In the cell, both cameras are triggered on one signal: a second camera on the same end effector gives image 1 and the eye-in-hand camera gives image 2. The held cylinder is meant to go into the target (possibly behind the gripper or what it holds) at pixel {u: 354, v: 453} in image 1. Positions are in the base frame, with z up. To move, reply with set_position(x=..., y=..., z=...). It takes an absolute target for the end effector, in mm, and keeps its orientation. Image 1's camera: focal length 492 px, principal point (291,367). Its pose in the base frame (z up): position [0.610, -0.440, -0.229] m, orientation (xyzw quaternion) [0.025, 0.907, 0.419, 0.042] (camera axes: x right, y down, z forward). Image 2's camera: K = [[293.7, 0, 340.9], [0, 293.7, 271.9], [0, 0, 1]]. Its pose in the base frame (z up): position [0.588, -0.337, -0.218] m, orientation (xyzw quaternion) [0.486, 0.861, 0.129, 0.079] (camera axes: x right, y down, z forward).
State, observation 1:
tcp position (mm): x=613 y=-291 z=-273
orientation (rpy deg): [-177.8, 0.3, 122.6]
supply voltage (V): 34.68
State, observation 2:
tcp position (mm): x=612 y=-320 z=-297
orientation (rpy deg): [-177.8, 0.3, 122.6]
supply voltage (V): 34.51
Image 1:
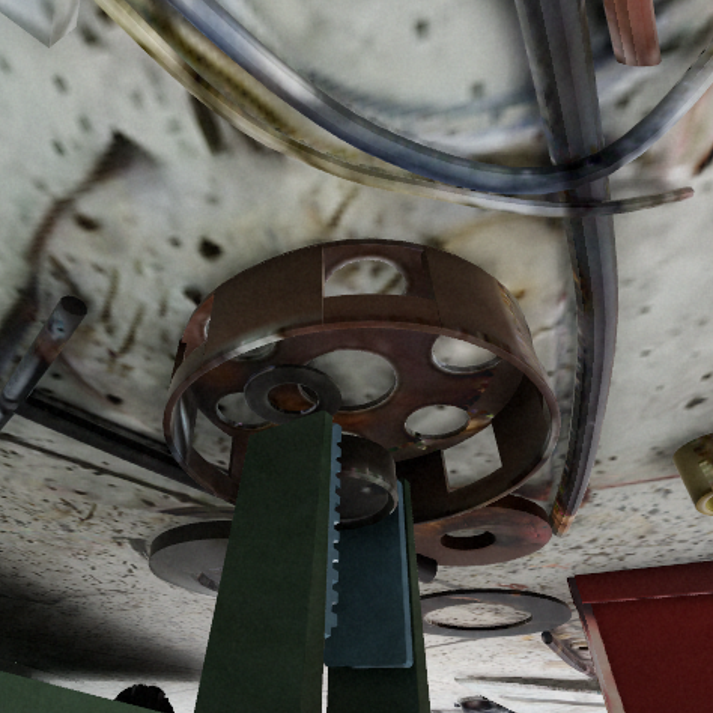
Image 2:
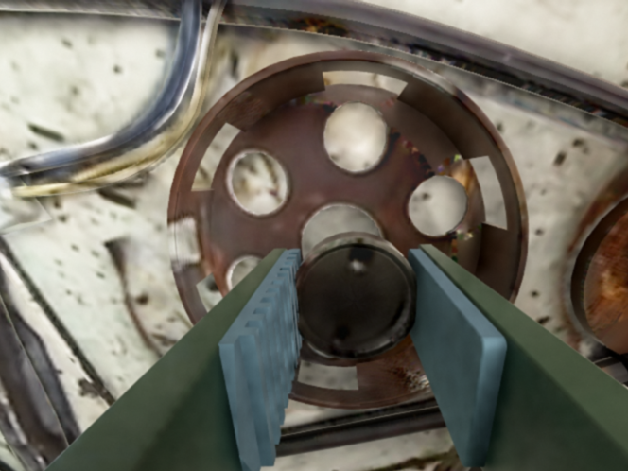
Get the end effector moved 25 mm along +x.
set_position(x=637, y=-320, z=-297)
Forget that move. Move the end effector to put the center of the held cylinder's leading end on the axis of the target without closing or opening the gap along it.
set_position(x=606, y=-325, z=-297)
